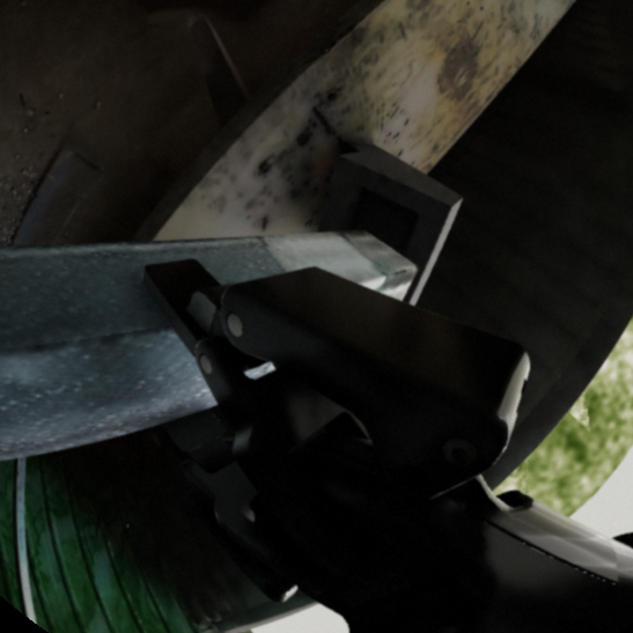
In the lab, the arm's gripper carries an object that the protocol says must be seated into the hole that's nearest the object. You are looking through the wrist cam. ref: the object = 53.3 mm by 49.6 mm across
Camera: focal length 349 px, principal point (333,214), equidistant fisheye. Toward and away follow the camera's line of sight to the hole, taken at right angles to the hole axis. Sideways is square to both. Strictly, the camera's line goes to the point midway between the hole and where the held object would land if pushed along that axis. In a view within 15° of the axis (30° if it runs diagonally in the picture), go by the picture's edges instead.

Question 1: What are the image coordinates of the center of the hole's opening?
(374,232)
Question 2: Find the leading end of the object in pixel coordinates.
(373,280)
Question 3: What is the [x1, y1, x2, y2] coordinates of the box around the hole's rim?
[335, 182, 419, 281]
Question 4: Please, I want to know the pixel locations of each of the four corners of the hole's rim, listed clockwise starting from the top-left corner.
(354,182), (419,214), (392,281), (335,248)
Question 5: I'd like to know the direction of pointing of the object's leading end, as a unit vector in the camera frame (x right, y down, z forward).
[0.64, 0.00, 0.77]
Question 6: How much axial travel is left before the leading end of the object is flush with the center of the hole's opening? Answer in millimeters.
22.8 mm
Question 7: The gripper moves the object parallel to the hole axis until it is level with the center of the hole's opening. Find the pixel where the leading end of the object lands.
(387,268)
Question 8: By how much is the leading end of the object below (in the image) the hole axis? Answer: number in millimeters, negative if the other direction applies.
26.8
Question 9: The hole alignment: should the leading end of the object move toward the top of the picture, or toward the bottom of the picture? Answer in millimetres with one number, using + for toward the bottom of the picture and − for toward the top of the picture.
-26.8
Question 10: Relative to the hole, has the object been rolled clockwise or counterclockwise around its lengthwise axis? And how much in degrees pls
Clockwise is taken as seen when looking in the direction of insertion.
0.0°
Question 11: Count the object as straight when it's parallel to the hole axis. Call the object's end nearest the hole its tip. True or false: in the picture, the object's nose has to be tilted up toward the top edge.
True
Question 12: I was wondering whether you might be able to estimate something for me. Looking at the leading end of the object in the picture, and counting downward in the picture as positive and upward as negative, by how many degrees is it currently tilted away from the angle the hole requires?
+13.8°
